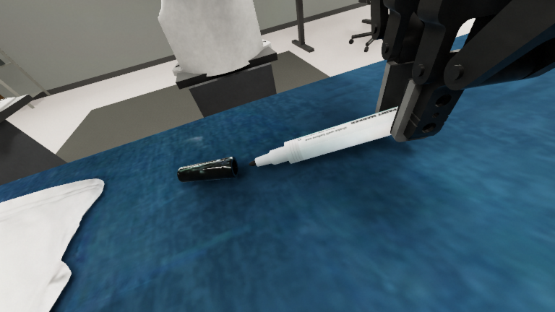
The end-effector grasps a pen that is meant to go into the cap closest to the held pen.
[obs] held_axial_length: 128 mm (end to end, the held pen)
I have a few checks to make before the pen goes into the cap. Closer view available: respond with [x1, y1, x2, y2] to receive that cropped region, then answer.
[210, 120, 310, 220]
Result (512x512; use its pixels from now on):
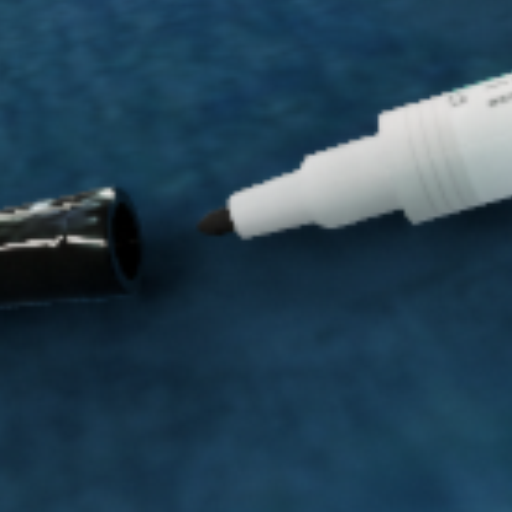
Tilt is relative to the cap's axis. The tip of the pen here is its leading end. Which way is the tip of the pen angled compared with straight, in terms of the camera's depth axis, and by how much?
Away from the camera, 8.0°
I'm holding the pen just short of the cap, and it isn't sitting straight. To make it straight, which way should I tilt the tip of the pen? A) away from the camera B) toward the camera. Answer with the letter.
B
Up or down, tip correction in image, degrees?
Up 8.0°
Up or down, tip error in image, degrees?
Down 8.0°
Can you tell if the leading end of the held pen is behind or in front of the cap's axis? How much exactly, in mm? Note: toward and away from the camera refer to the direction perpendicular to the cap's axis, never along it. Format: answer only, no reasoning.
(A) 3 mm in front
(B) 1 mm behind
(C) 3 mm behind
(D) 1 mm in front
C
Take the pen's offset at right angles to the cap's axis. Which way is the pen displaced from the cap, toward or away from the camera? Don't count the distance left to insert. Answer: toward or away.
away
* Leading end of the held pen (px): (199, 228)
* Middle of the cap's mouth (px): (126, 241)
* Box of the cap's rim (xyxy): [112, 202, 139, 279]
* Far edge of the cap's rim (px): (138, 239)
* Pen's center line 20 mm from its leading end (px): (322, 191)
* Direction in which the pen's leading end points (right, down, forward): [-0.93, 0.28, 0.22]
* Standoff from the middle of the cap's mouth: 10 mm
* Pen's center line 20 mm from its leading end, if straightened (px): (330, 209)
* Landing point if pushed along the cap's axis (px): (132, 238)
